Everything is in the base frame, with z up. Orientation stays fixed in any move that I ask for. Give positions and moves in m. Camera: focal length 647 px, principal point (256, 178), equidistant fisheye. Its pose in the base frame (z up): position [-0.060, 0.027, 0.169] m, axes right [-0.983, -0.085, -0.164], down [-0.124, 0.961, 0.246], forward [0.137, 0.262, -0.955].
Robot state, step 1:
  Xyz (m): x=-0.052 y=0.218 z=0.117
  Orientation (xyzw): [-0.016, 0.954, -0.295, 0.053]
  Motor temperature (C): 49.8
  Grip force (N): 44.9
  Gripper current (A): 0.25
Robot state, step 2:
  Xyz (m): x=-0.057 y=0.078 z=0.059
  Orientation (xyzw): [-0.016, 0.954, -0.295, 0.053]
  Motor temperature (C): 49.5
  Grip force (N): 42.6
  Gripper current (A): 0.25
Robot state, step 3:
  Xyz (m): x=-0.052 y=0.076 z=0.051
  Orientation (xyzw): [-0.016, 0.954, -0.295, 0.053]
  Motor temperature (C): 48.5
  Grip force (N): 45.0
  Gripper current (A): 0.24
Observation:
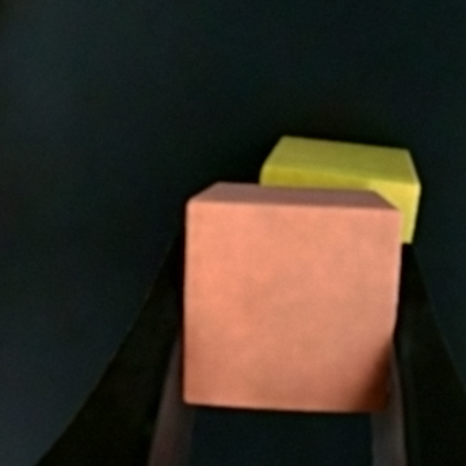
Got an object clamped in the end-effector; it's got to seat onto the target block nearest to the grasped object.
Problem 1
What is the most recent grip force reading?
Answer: 45.0 N
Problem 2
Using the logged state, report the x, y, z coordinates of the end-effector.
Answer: x=-0.052 y=0.076 z=0.051
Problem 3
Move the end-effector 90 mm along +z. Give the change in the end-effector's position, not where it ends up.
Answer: x=0.000 y=0.000 z=0.090
